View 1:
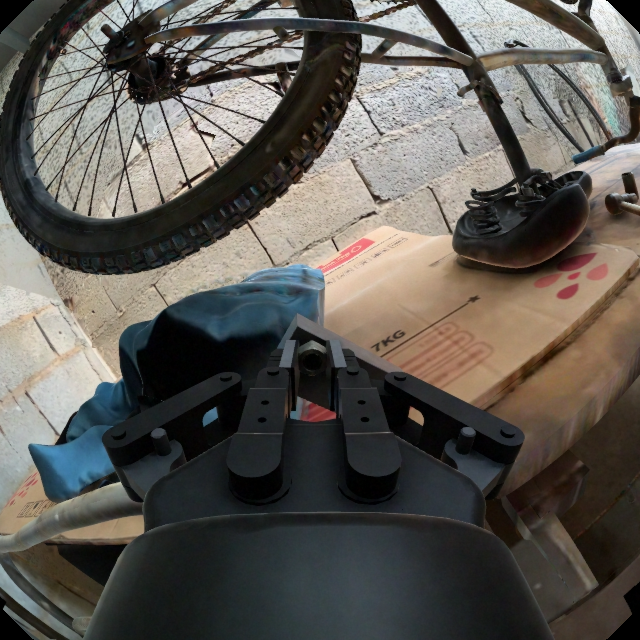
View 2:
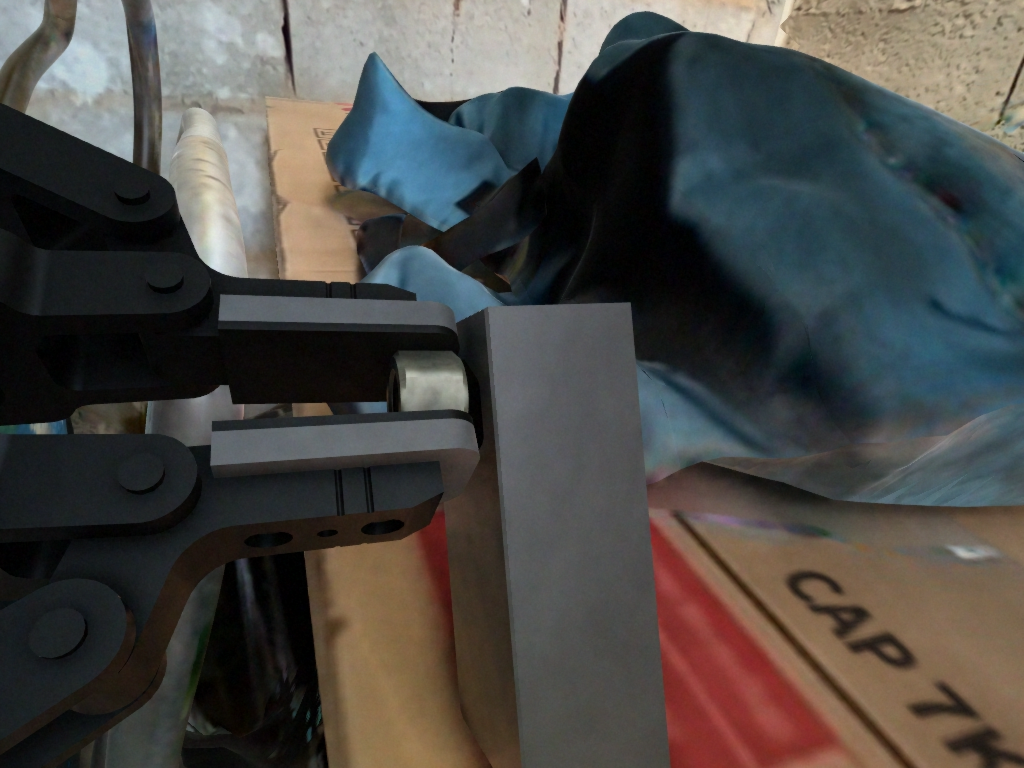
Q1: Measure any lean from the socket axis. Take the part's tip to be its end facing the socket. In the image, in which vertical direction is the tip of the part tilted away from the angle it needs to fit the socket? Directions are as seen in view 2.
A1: Down
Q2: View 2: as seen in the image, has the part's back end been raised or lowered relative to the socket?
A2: it's been raised.
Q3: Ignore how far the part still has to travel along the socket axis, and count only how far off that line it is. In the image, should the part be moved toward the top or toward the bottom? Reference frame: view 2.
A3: Bottom
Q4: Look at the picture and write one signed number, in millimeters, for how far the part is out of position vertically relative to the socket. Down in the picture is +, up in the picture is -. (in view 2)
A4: -2 mm
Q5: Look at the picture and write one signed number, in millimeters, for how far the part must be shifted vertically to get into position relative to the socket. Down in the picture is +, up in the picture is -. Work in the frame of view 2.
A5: +2 mm
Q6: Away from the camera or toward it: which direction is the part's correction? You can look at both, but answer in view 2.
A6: Away from the camera.
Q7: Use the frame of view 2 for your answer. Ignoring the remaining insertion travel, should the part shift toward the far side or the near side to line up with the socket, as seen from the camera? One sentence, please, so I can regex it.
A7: It should shift toward the far side.
